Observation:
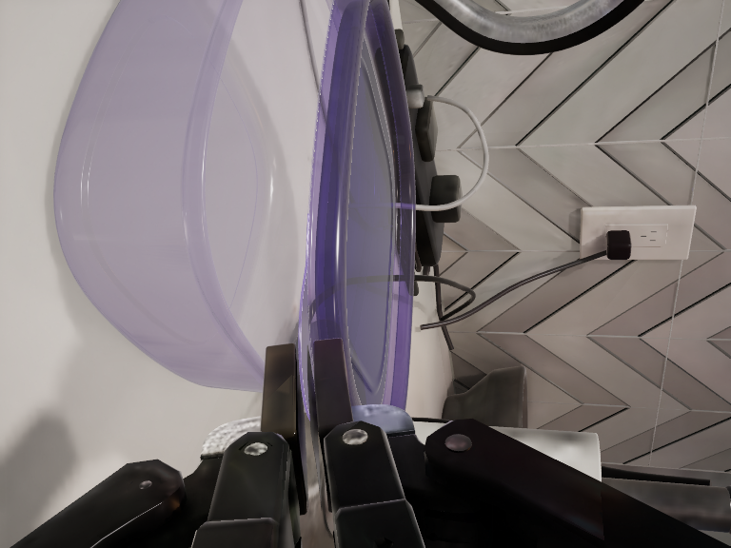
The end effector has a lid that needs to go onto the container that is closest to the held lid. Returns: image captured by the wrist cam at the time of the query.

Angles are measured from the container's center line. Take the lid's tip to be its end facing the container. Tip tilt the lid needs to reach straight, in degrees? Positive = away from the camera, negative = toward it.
+5°
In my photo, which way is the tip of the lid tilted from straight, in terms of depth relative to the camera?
Toward the camera
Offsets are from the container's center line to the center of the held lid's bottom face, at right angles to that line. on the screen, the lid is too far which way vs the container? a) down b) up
a
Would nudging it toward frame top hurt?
No
